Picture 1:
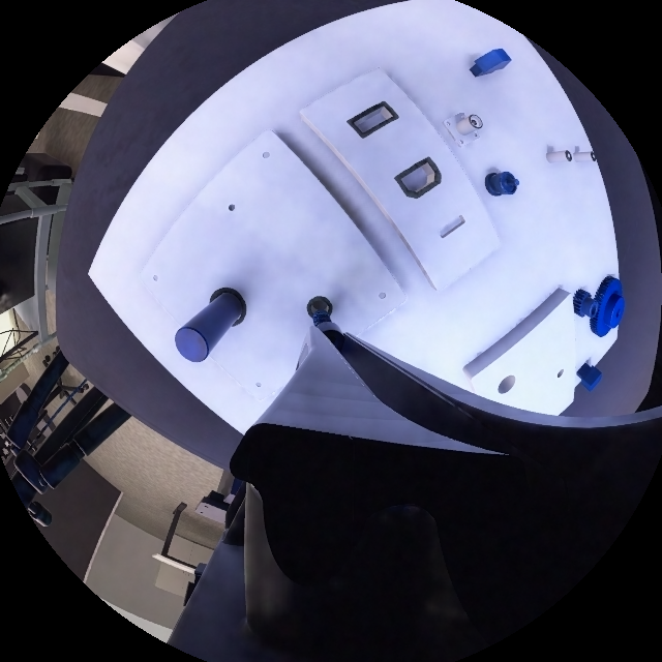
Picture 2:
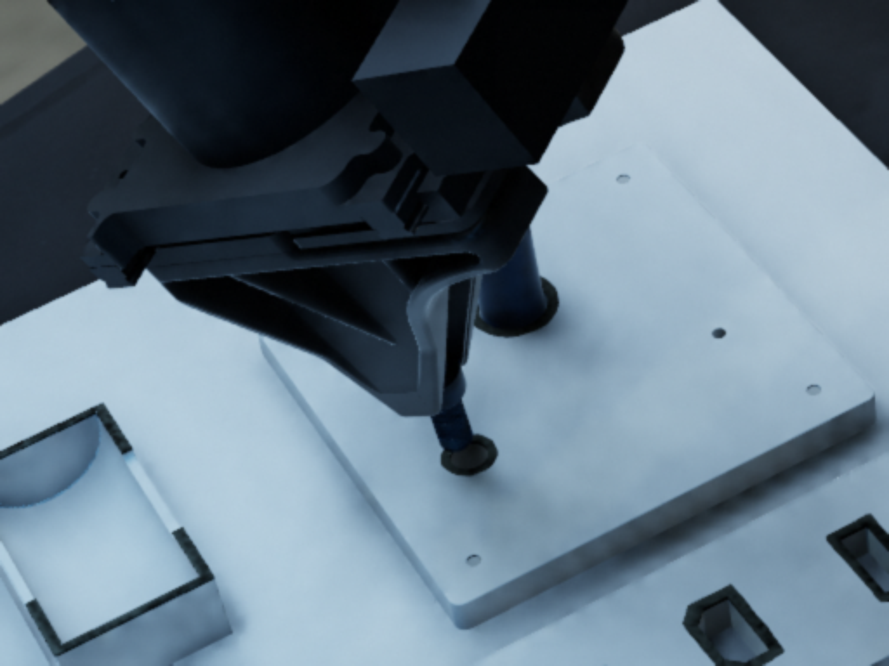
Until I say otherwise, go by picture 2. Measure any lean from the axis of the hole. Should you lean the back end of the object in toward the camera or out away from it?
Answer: away
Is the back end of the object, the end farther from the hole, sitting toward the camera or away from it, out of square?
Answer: Toward the camera
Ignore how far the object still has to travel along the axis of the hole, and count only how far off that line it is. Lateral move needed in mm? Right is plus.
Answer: 2.0 mm
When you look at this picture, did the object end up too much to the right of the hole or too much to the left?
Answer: left
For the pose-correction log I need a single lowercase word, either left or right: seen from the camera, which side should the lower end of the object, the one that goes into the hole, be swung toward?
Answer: left
